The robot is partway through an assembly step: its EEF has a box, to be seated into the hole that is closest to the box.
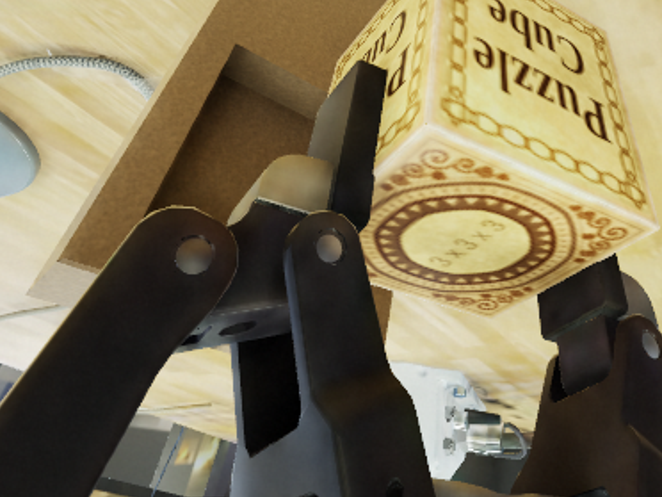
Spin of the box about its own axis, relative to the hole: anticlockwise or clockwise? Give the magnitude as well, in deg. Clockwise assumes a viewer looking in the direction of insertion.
1° anticlockwise

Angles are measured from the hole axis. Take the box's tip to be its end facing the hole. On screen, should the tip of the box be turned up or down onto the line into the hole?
up

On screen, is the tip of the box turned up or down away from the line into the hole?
down
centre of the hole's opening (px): [285, 159]
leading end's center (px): [407, 180]
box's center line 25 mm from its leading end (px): [458, 136]
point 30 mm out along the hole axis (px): [336, 118]
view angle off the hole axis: 35°
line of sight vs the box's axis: 42°
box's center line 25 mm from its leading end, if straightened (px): [466, 143]
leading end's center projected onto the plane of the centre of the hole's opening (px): [332, 228]
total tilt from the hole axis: 6°
